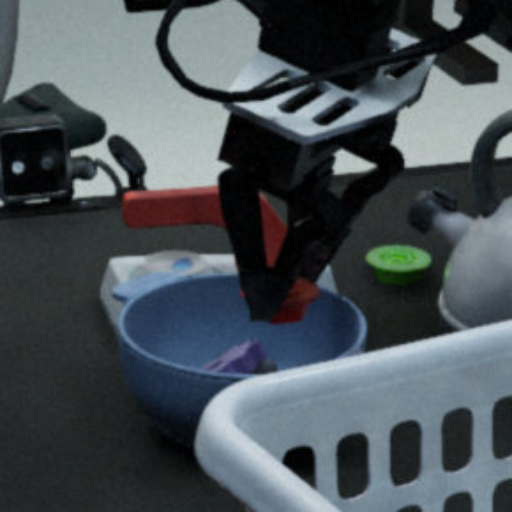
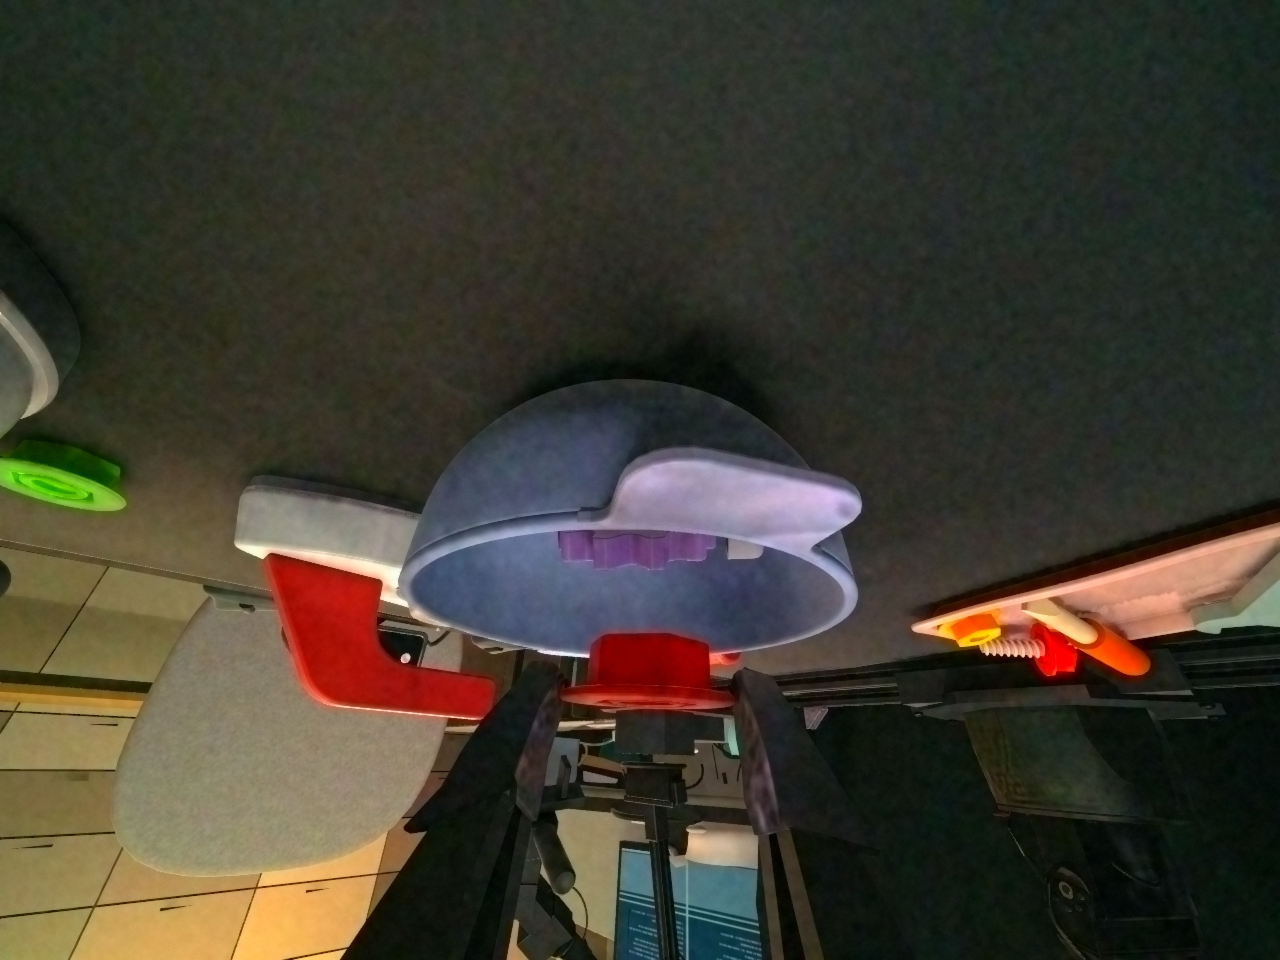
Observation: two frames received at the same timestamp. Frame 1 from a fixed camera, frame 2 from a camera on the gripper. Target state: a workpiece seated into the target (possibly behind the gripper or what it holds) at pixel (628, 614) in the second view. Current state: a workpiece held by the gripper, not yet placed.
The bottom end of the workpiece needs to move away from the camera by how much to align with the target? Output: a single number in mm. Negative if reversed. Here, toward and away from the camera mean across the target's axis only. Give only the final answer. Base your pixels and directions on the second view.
22.4
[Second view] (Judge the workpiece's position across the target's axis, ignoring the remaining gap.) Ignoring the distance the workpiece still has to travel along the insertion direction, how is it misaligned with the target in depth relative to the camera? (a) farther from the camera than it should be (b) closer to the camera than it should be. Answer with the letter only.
b
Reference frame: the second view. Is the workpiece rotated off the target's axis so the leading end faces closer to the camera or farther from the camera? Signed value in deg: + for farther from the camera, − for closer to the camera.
-1
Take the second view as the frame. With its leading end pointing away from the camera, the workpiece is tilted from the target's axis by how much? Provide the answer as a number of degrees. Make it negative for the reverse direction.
-1
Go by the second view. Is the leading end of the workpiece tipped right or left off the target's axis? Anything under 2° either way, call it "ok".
ok
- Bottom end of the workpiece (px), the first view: (279, 313)
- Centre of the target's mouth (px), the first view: (243, 322)
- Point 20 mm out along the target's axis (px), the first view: (243, 284)
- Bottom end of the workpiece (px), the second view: (648, 643)
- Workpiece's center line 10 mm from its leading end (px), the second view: (647, 692)
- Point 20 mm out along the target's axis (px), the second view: (624, 693)
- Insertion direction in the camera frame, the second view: [0.03, -0.86, 0.51]
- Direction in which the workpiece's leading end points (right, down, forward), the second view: [0.03, -0.87, 0.49]
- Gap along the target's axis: 12.0 mm
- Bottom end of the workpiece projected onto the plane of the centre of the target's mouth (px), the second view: (649, 591)
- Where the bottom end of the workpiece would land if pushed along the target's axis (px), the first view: (279, 337)
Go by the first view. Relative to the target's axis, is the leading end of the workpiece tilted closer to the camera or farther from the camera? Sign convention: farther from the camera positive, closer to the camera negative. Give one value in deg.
-1
